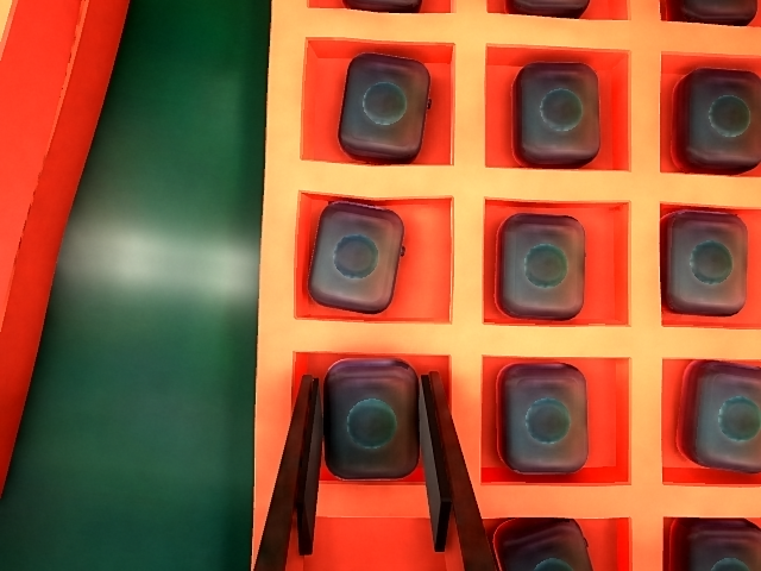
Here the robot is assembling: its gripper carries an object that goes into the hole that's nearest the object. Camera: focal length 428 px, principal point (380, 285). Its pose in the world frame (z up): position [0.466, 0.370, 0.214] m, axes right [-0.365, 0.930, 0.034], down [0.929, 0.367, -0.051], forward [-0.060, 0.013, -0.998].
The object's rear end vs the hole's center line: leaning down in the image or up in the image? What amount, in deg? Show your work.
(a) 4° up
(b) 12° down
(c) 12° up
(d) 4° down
Leading end at (371, 413)
10 mm back along its center line: (371, 421)
If it were straight, that would be at (372, 419)
The difference has a component of 1.8 px down in the image
At about 2.53 px/mm, that's 1.8 / 2.53 = 0.7 mm
Its rear end leans asin(0.7 / 10) = 4° that way, so its leading end points up in the image
So: d

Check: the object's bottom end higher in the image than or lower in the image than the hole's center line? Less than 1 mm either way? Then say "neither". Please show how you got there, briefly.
Leading end at (371, 413), hole at (372, 418)
Gap along the axis ≈ 2.3 mm
Pushed straight in, it lands at (371, 412)
Its miss has a component of 5.6 px up in the image
Scale that way ≈ 2.36 px/mm
Offset = 5.6 / 2.36 = 2.4 mm
So: higher

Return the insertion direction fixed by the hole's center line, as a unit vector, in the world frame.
[0.00, 0.00, -1.00]

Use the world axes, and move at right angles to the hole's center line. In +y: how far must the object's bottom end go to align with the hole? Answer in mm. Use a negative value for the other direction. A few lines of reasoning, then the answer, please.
Move right ≈ 0.2 mm, along [-0.37, 0.93, 0.00]
Move down in the image ≈ 2.4 mm, along [0.93, 0.37, 0.00]
y: 0.2 × 0.93 + 2.4 × 0.37 = 1.1 mm
So: 1.1

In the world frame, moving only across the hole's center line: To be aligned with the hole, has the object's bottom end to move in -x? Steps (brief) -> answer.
Move right ≈ 0.2 mm, along [-0.37, 0.93, 0.00]
Move down in the image ≈ 2.4 mm, along [0.93, 0.37, 0.00]
x: 0.2 × -0.37 + 2.4 × 0.93 = 2.2 mm
So: no

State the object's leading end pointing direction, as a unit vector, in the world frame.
[-0.07, -0.01, -1.00]

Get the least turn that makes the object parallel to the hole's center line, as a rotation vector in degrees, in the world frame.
[1, -4, 0]

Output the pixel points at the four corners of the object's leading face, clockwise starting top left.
(325, 357), (416, 356), (417, 469), (326, 470)

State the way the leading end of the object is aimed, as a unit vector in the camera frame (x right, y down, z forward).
[-0.02, -0.02, 1.00]
